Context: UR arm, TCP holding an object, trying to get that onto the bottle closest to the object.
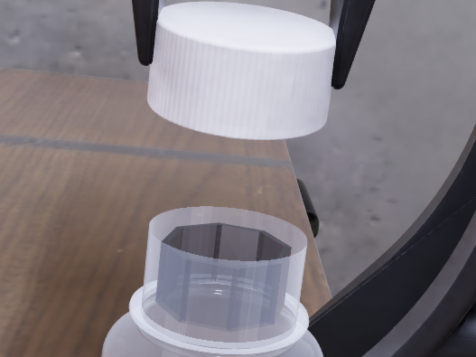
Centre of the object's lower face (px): [237, 107]
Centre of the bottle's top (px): [227, 243]
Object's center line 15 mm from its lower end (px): [246, 37]
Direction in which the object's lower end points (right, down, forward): [-0.14, 0.94, 0.33]

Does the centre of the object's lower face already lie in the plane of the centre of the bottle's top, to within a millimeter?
No
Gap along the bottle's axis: 25.9 mm
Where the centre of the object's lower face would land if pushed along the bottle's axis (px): [225, 227]

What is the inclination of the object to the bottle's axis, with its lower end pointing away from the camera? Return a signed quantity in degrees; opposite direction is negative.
+7

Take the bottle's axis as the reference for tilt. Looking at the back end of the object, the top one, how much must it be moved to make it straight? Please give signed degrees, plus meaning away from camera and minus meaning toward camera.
+7°

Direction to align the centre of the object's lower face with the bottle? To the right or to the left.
Right

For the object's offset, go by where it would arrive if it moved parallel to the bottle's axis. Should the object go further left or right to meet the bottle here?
right

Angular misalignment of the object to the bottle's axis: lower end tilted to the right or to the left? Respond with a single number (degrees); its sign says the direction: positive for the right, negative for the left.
-1

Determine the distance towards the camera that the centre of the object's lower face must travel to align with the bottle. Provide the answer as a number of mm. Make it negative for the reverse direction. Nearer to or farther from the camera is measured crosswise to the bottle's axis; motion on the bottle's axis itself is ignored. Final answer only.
+10.4

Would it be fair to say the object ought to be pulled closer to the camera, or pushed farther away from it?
pulled
